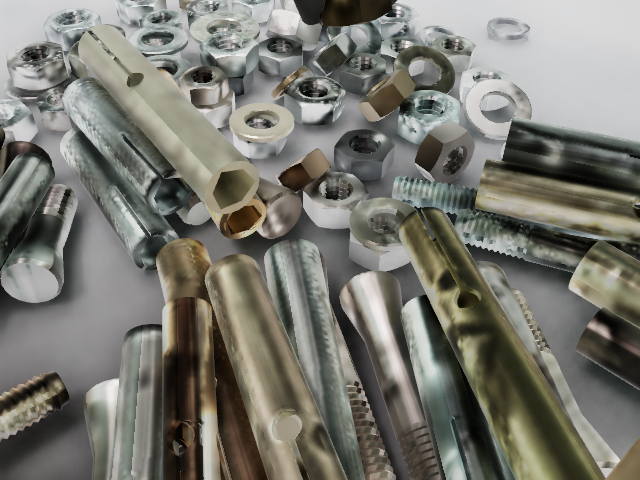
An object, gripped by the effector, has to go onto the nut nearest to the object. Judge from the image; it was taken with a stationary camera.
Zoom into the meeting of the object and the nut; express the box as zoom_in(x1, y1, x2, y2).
zoom_in(250, 0, 510, 260)
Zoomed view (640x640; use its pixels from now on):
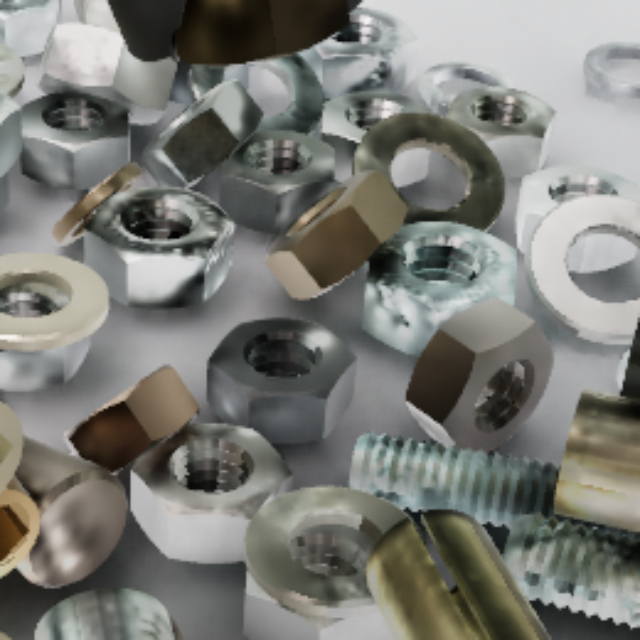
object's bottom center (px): (254, 39)
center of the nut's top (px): (283, 354)
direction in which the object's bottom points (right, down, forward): [0.17, 0.83, 0.54]
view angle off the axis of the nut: 54.3°
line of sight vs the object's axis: 74.5°
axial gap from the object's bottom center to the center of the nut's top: 29.6 mm
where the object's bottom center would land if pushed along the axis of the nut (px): (241, 326)
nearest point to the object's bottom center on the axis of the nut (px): (302, 64)
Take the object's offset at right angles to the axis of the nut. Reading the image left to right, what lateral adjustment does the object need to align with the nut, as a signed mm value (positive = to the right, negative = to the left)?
+4.1 mm
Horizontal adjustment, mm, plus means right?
4.1 mm
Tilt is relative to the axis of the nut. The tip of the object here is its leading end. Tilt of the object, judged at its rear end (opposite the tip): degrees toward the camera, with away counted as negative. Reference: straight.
-9.9°
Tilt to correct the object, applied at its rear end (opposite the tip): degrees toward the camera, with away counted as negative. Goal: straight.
9.9°
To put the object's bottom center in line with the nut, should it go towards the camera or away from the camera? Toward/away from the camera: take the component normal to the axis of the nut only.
towards
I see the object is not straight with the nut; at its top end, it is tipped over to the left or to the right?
It is tipped to the left.
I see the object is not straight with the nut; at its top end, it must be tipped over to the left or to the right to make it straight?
It must be tipped to the right.
